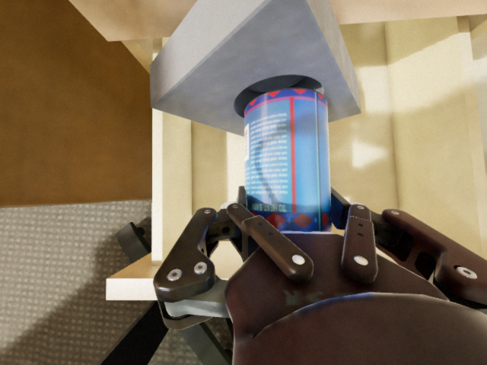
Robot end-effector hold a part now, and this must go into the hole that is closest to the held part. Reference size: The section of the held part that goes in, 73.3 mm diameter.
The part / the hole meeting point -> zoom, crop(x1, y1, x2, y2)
crop(160, 20, 430, 290)
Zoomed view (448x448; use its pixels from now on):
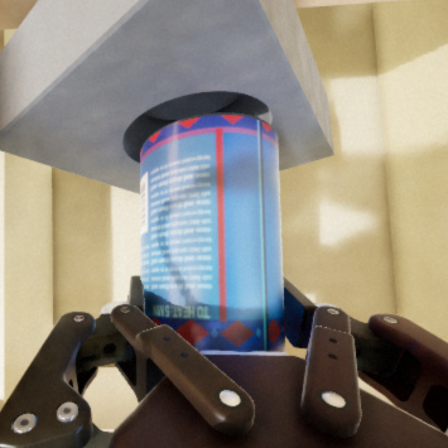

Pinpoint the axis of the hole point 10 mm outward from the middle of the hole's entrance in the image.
(195, 158)

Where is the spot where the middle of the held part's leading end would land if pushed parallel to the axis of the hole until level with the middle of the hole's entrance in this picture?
(205, 146)

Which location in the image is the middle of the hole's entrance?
(193, 140)

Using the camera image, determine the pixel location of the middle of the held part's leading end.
(205, 151)

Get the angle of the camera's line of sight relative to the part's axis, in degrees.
64°

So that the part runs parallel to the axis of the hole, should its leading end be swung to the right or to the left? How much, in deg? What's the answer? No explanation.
Left, 3°

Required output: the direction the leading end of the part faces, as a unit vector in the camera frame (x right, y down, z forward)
[0.00, -1.00, 0.07]

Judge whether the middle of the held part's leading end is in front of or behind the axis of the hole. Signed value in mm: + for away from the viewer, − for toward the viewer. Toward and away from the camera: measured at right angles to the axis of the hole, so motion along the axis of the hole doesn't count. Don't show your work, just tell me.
10

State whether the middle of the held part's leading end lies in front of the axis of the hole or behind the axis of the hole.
Behind

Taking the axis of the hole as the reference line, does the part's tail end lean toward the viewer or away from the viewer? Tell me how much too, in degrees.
Toward, 1°

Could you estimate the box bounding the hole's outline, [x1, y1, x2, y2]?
[122, 91, 271, 169]

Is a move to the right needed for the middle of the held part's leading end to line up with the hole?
No

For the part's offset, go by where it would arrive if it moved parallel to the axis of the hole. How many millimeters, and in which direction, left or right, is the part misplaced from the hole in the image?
6 mm, right

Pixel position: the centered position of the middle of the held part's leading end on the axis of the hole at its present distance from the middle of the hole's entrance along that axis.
(194, 144)
